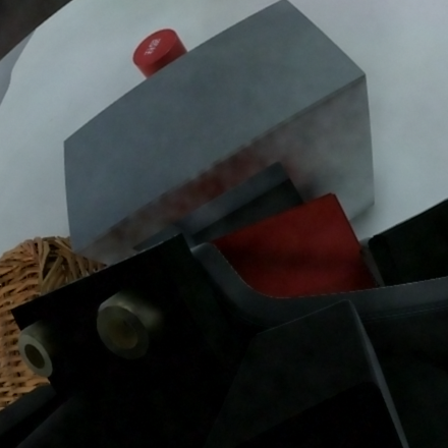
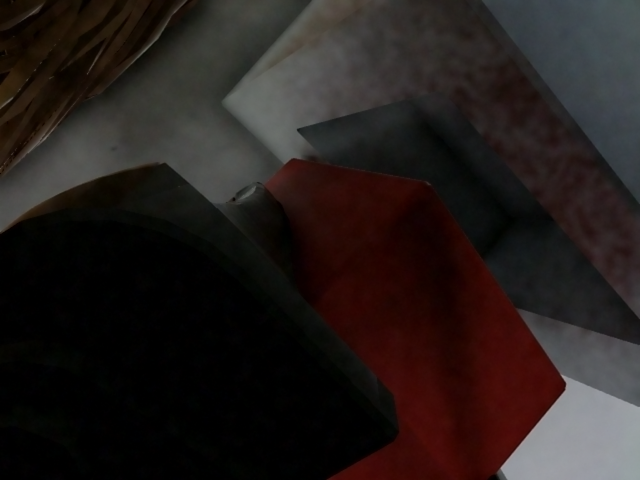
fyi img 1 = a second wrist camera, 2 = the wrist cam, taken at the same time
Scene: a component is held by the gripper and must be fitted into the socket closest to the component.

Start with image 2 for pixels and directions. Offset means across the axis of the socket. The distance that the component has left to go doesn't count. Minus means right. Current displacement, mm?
1 mm

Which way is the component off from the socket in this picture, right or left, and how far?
Left, 1 mm

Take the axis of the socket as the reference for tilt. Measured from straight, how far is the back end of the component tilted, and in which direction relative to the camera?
2.0°, toward the camera

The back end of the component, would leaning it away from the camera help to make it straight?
Yes

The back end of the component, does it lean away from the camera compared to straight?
No

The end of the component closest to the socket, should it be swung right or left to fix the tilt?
It should be swung left.

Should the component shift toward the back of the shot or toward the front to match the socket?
Toward the front

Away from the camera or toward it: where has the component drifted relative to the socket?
Away from it

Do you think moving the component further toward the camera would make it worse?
No
